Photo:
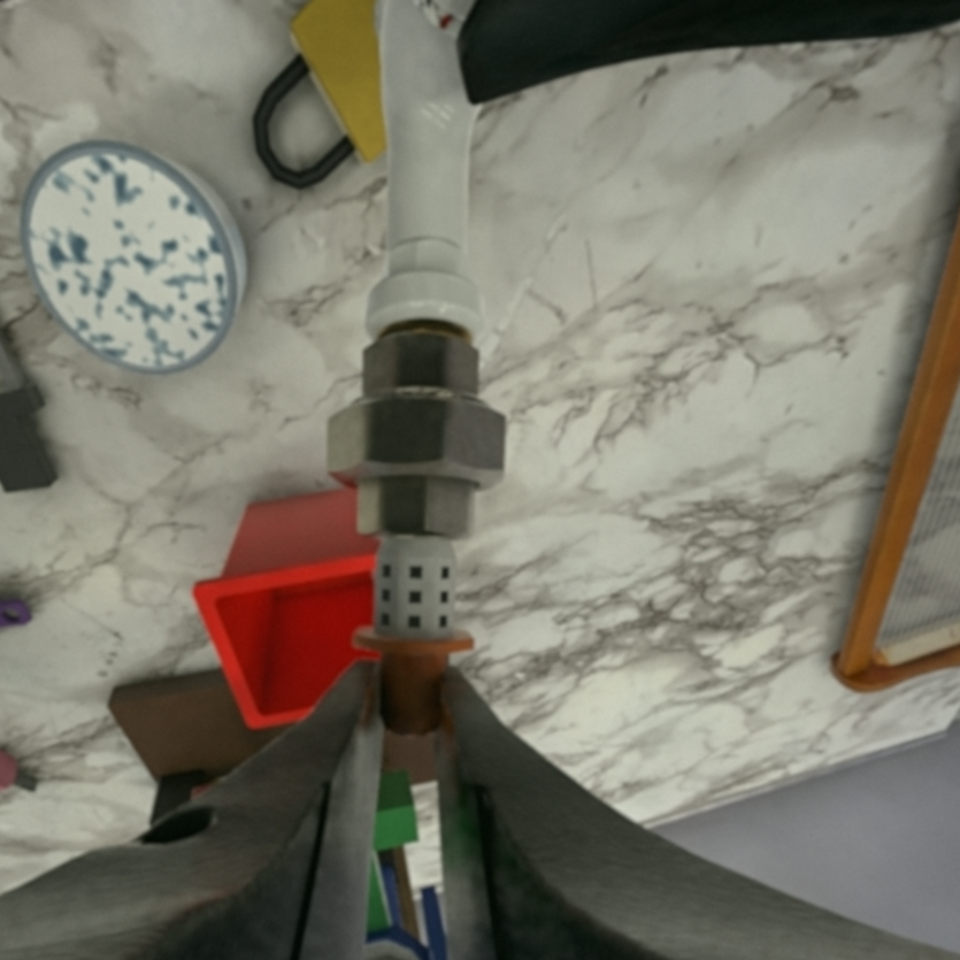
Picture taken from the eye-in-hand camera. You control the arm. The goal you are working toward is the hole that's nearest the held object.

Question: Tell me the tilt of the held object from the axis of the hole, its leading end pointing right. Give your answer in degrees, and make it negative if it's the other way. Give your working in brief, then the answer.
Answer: Leading end at [416, 538]
30 mm back along its center line: [412, 675]
If it were straight, that would be at [413, 676]
The difference has a component of 1.2 px left
At about 4.55 px/mm, that's 1.2 / 4.55 = 0.3 mm
Its tail end leans asin(0.3 / 30) = 1° that way, so its leading end points right
=> +1
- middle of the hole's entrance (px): [416, 538]
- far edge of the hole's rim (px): [416, 540]
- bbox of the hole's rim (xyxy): [375, 536, 456, 540]
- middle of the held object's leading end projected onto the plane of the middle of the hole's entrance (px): [416, 535]
